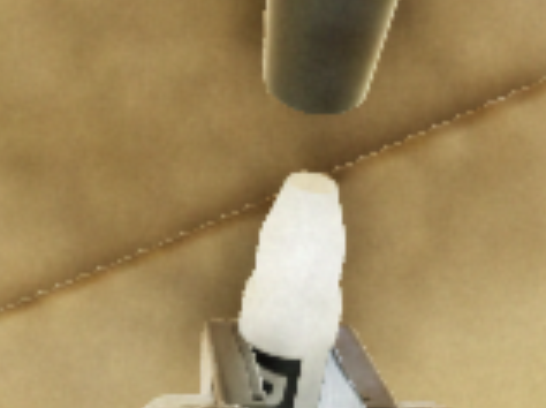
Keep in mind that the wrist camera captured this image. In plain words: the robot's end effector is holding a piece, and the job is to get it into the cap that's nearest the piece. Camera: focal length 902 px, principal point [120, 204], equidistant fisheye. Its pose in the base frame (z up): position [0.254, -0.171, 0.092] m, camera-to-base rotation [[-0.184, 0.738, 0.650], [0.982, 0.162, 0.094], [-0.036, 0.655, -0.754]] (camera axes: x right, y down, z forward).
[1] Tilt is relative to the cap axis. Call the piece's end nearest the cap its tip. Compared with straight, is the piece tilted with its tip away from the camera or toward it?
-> It's tilted with its tip away from the camera.

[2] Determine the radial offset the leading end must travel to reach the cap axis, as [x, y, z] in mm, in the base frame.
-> [0.5, -3.0, 1.6]

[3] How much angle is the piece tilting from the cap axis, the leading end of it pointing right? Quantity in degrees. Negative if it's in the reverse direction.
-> -3

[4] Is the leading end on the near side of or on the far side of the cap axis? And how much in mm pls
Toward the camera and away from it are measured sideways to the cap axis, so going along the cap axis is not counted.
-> far side, 2.3 mm

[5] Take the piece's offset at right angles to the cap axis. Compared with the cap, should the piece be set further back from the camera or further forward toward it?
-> Further forward
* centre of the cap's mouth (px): [314, 83]
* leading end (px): [311, 182]
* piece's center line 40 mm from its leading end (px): [278, 381]
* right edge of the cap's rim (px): [364, 94]
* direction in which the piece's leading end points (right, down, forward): [0.05, -0.90, -0.44]
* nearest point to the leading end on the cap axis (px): [294, 188]
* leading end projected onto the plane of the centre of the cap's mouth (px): [333, 79]
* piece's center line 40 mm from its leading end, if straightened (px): [275, 342]
